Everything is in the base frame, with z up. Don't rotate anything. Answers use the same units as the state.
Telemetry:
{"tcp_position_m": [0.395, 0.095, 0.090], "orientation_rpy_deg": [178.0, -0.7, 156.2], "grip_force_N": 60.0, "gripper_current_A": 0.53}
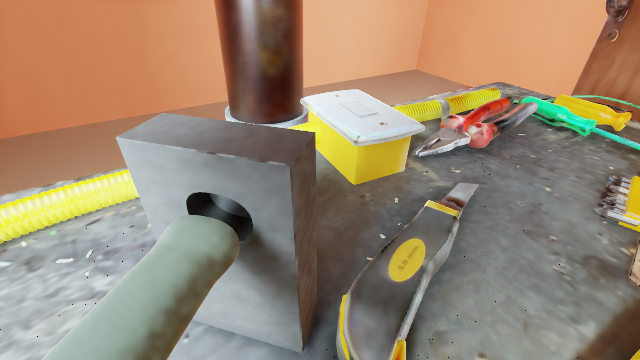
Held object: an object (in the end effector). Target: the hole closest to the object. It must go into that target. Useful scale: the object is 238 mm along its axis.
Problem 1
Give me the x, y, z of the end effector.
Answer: [0.395, 0.095, 0.090]
